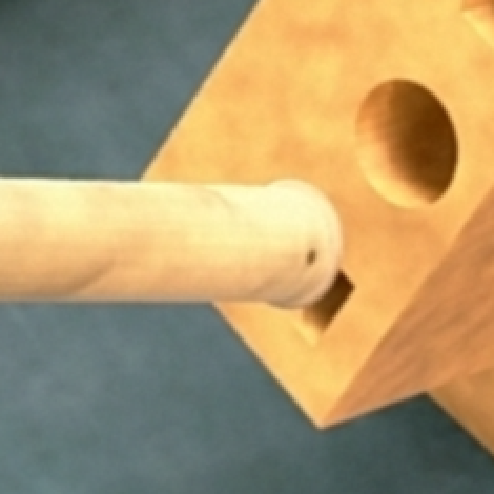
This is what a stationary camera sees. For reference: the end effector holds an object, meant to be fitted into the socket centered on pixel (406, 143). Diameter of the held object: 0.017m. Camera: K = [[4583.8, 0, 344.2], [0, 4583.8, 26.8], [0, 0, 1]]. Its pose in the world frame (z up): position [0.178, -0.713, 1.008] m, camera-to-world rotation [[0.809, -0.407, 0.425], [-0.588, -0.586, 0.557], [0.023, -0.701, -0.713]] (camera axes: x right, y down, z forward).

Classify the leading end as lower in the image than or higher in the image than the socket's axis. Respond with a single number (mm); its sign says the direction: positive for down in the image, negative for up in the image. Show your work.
Leading end at (289, 244), socket at (406, 143)
Gap along the axis ≈ 21.6 mm
Pushed straight in, it lands at (390, 213)
Its miss has a component of 62.9 px down in the image
Scale that way ≈ 7.41 px/mm
Offset = 62.9 / 7.41 = 8.5 mm
Final answer: 8.5

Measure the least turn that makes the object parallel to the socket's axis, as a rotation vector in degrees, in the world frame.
[3, -13, 1]

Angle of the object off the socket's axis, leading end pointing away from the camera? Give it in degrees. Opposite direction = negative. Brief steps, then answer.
Leading end at (289, 244)
50 mm back along its center line: (60, 241)
If it were straight, that would be at (32, 323)
The difference has a component of 42.3 px toward the camera
At about 5.81 px/mm, that's 42.3 / 5.81 = 7.3 mm
Its back end leans asin(7.3 / 50) = 8° that way, so its leading end points away from the camera
Final answer: 8

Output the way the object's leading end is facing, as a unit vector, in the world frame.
[0.78, 0.11, -0.62]

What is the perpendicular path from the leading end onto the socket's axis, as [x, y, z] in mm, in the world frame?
[4.0, 2.3, 9.4]

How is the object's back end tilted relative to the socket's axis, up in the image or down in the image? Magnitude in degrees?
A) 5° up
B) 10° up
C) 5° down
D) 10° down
B

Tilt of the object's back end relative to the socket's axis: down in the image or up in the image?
up

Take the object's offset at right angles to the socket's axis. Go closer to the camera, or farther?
Closer.

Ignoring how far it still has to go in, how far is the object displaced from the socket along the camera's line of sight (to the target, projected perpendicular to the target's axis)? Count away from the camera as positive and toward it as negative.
+6.2 mm
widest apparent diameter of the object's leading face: 129 px
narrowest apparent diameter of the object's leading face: 106 px
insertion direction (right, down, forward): [0.62, -0.16, 0.77]
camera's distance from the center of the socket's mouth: 61.7 cm
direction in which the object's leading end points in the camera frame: [0.55, 0.05, 0.83]
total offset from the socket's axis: 10.5 mm
